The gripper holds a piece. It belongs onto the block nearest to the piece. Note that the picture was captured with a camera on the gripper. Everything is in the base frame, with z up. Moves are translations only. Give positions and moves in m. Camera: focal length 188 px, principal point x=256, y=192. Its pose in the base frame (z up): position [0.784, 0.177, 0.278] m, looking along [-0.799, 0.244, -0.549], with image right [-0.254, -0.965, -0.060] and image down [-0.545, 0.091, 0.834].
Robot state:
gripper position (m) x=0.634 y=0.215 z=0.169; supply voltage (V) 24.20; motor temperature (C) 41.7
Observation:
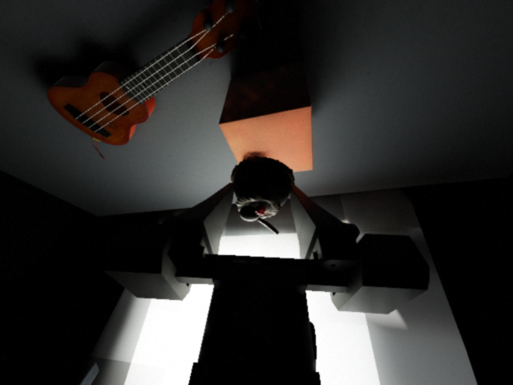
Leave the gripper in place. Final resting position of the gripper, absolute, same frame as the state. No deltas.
x=0.634 y=0.215 z=0.169
